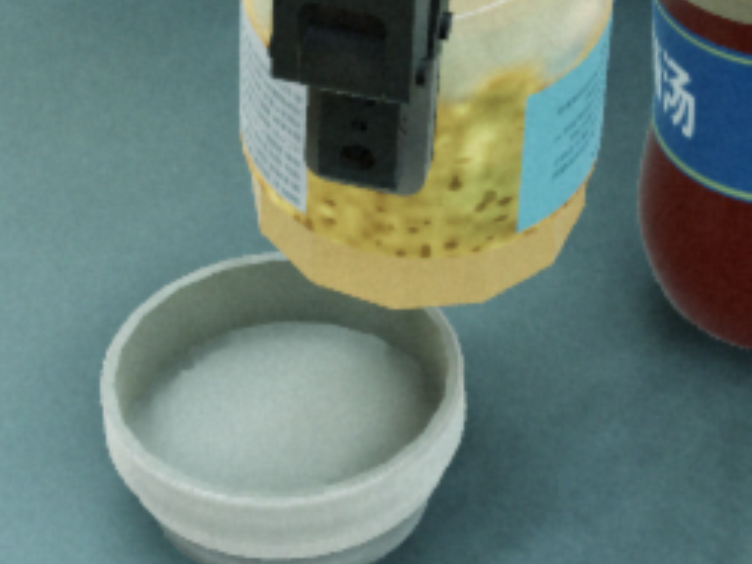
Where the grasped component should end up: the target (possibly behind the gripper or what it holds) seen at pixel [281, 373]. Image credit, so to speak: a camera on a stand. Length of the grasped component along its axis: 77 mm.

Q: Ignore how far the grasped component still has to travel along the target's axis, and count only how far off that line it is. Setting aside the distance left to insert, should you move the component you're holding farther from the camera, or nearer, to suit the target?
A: Nearer
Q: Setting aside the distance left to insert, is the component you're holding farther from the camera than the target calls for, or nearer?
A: Farther
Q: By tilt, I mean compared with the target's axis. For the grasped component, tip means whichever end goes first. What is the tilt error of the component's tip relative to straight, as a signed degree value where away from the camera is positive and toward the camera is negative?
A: +4°
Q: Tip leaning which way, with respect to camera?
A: Away from the camera.
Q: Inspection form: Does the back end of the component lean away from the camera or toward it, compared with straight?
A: The back end leans 4° toward the camera.
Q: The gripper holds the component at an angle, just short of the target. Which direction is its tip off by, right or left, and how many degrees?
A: Left, 4 degrees
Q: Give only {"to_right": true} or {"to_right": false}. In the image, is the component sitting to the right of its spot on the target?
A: {"to_right": true}
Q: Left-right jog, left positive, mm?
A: 28.1 mm
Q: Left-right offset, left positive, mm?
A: -28.1 mm
